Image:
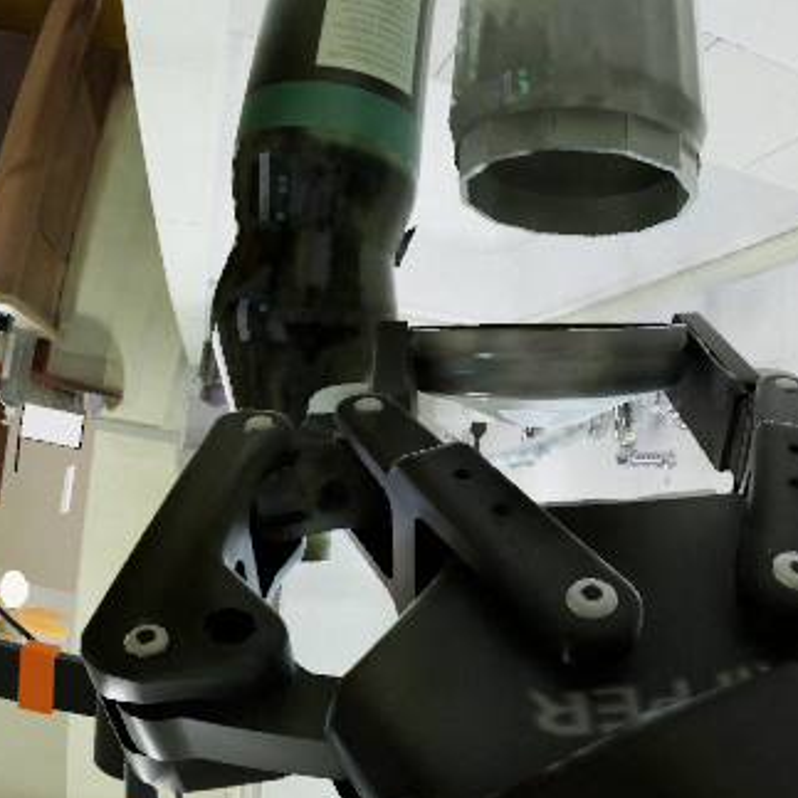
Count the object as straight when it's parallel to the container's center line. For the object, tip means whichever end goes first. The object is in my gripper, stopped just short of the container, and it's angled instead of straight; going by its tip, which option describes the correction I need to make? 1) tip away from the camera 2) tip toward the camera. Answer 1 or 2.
1
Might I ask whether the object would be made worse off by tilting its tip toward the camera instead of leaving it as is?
Yes
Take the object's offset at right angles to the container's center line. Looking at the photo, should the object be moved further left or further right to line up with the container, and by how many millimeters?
Further right, 6.7 mm
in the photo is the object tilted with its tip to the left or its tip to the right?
left
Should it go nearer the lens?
No
